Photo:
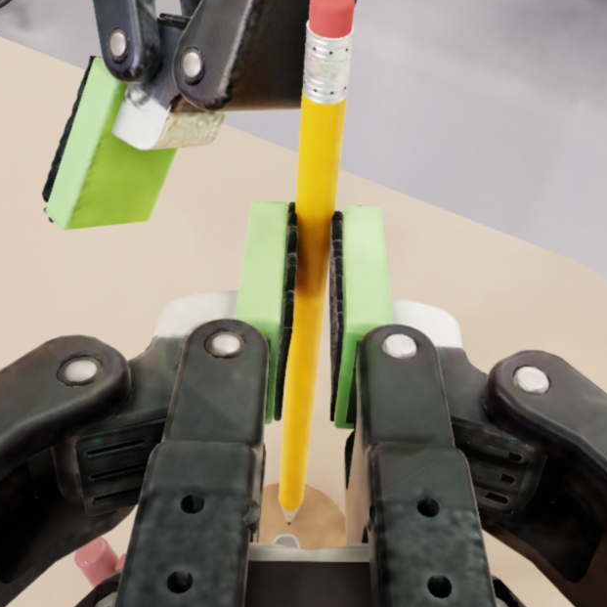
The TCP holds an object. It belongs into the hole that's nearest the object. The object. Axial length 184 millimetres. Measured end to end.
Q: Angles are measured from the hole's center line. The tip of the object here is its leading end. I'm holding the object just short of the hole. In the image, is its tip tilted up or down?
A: Down

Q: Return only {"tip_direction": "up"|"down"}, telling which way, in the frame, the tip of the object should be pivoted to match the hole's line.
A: {"tip_direction": "up"}

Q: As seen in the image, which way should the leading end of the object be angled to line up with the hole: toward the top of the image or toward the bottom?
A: top

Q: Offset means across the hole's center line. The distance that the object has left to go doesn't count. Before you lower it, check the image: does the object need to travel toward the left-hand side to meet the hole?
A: Yes

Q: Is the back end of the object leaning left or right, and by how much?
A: Right, 3°

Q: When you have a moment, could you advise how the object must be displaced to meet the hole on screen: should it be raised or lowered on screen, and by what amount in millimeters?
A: Lowered, 7 mm

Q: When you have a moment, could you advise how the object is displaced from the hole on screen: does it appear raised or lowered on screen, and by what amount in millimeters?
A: Raised, 7 mm
